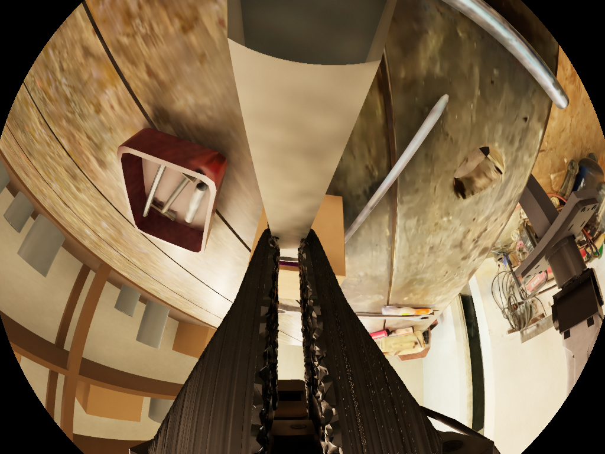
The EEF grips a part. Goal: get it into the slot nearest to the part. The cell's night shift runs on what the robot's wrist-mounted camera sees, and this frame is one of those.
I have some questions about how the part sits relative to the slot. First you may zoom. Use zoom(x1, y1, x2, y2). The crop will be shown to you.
zoom(210, 120, 400, 310)
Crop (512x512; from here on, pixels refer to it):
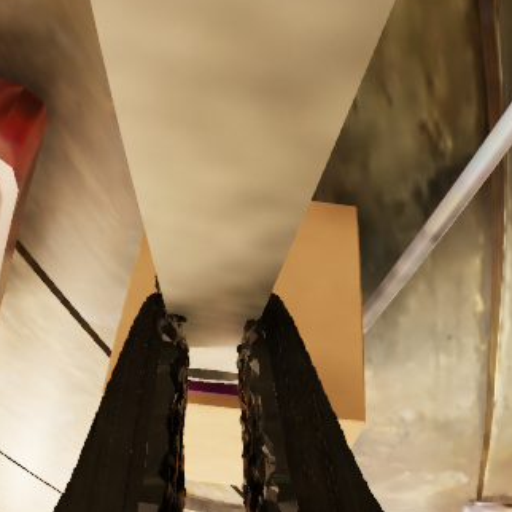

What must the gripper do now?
Tilt the part's rear end 21.9 deg away from the viewer, pivoting on its leading end. Turn it 2.1 deg clockwise, as seen from its rear end. Move the part 6.4 mm to the right. Then push it straight in.

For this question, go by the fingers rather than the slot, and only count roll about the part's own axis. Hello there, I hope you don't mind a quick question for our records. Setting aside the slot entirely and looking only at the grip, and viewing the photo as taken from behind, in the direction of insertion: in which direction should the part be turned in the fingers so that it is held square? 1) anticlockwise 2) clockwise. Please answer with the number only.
1

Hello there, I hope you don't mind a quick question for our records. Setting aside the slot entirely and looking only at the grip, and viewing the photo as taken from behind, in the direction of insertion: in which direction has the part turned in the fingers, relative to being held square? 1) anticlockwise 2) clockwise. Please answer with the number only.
2

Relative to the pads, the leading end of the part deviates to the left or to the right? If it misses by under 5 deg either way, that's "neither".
neither
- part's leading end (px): (209, 368)
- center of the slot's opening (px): (239, 379)
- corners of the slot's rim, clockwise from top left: (187, 357), (294, 369), (292, 401), (182, 389)
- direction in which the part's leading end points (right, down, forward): [-0.08, 0.27, 0.96]
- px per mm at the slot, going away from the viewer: 4.1
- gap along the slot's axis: 4.6 mm
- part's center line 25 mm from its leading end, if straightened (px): (212, 295)
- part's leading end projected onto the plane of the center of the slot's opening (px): (209, 378)
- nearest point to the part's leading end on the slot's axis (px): (240, 368)
